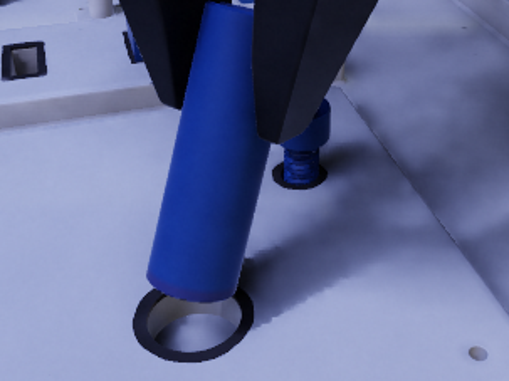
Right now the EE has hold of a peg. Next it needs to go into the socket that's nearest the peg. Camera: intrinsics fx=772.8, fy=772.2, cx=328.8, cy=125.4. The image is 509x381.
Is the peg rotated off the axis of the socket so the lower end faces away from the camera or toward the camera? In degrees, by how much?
toward, 19 deg
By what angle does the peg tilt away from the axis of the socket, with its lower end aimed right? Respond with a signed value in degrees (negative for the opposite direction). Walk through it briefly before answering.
Lower end at (190, 284)
30 mm back along its center line: (227, 121)
If it were straight, that would be at (178, 141)
The difference has a component of 52.6 px right
At about 6.18 px/mm, that's 52.6 / 6.18 = 8.5 mm
Its top leans asin(8.5 / 30) = 16° that way, so its lower end points left
Answer: -16
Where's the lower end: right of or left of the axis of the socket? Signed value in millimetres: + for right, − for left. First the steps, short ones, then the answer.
Lower end at (190, 284), socket at (194, 315)
Gap along the axis ≈ 8.0 mm
Pushed straight in, it lands at (193, 316)
Its miss has a component of 0.7 px left
Scale that way ≈ 5.59 px/mm
Offset = 0.7 / 5.59 = 0.1 mm
Answer: -0.1
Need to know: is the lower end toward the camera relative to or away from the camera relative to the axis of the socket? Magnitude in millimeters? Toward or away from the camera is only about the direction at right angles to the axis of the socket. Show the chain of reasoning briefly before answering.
Lower end at (190, 284), socket at (194, 315)
Gap along the axis ≈ 8.0 mm
Pushed straight in, it lands at (193, 316)
Its miss has a component of 0.7 px toward the camera
Scale that way ≈ 3.95 px/mm
Offset = 0.7 / 3.95 = 0.2 mm
Answer: toward, 0.2 mm
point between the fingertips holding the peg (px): (222, 118)
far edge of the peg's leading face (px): (185, 266)
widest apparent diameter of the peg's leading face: 91 px
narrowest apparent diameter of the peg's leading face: 36 px
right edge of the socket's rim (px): (241, 309)
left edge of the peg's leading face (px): (145, 277)
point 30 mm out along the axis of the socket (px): (182, 182)
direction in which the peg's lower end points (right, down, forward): [-0.24, 0.96, 0.16]
